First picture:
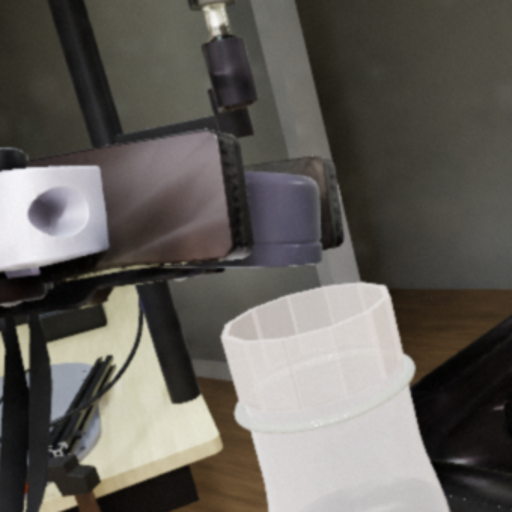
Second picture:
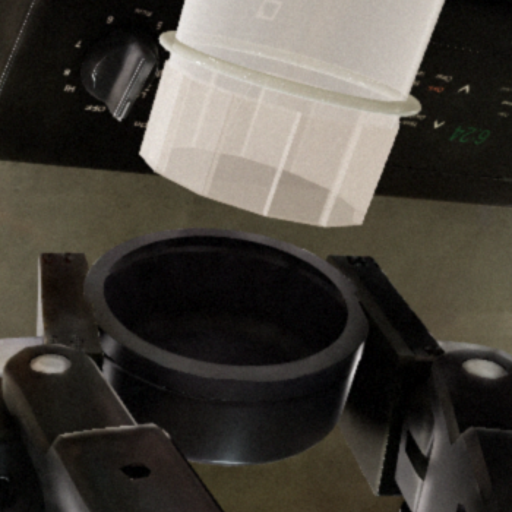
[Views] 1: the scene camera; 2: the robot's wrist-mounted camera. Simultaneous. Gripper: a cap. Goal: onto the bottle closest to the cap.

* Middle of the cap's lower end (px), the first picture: [221, 261]
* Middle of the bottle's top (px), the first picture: [306, 310]
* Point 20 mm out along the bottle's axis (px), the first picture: [283, 217]
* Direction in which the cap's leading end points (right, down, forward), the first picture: [-0.02, 1.00, 0.05]
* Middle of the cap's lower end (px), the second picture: [224, 294]
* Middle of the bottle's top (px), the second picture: [251, 182]
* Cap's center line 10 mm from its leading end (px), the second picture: [216, 349]
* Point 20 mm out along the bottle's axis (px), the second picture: [212, 298]
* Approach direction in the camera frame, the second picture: [0.23, -0.89, -0.40]
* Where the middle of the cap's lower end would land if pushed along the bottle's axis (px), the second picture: [254, 207]
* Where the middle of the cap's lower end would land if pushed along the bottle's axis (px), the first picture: [238, 323]
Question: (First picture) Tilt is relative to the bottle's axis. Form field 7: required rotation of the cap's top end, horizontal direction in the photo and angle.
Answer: Left, 14.8°
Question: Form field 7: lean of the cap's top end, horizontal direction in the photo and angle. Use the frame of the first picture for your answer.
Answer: Right, 14.8°
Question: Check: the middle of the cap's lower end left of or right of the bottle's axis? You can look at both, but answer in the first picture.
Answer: Left
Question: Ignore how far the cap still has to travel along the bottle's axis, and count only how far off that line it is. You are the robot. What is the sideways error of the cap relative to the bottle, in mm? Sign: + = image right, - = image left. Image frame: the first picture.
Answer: -14 mm
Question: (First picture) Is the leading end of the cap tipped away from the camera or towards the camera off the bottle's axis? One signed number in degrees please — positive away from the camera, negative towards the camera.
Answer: -6.4
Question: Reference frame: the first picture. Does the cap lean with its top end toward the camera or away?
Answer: away
